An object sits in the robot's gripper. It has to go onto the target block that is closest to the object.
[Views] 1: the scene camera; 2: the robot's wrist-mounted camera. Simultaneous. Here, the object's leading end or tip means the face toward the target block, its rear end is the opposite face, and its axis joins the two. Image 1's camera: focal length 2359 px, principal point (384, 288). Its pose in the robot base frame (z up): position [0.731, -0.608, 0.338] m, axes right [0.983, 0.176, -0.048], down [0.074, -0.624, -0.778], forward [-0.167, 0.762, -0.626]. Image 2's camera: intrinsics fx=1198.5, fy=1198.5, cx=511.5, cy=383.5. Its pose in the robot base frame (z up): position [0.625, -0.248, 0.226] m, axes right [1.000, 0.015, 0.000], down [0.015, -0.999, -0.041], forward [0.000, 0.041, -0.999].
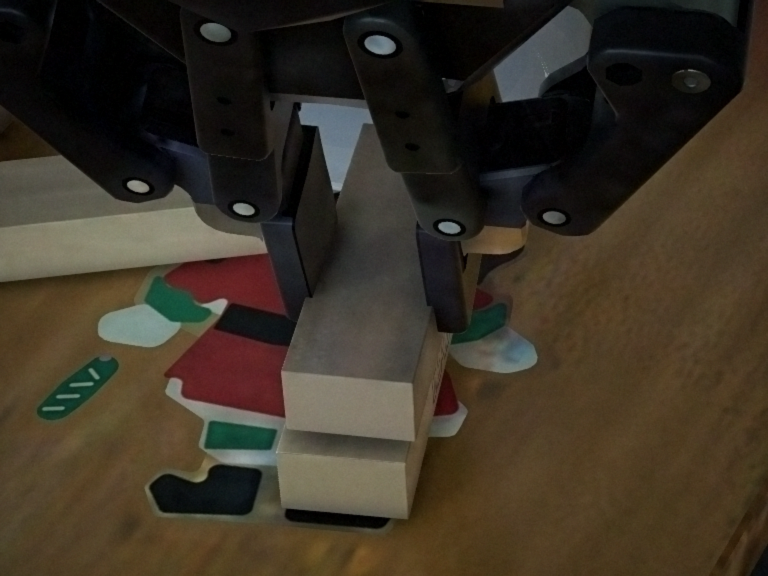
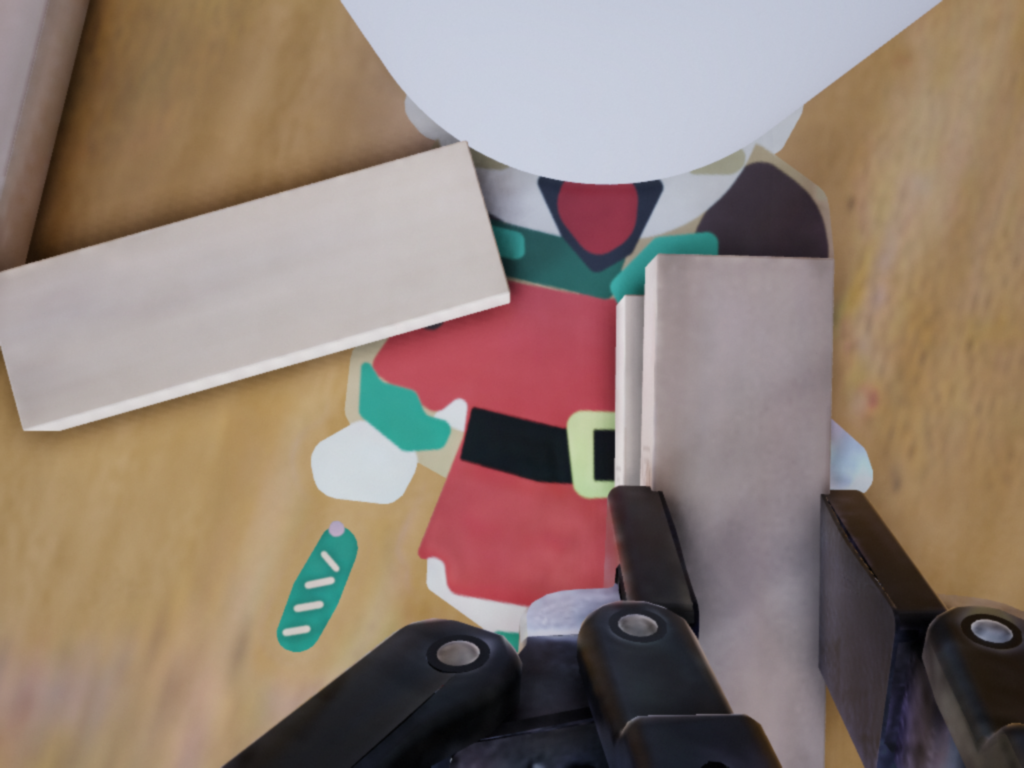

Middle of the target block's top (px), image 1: (377, 325)
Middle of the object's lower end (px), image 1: (389, 301)
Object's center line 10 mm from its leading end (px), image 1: (387, 261)
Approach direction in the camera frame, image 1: [0.05, 0.78, 0.63]
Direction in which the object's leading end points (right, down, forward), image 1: [0.05, 0.77, 0.64]
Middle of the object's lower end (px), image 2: (721, 529)
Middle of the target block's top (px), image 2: (703, 548)
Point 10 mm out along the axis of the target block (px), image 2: (714, 555)
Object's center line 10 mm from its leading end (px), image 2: (734, 536)
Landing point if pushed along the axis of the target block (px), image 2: (717, 527)
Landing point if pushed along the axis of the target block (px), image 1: (390, 315)
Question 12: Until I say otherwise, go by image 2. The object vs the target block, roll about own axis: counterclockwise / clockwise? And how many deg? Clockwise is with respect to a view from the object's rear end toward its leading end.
Clockwise, 1°
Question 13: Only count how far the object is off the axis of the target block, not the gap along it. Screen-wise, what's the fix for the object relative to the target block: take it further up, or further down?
Take it further down on the screen.
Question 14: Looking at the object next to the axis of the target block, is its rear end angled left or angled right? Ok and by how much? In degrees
0°
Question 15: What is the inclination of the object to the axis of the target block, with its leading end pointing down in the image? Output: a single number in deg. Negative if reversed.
-1
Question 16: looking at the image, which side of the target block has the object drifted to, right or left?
right
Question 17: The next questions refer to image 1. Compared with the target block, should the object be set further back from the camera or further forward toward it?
Further forward
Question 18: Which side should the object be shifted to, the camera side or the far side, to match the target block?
The camera side, 3 mm.
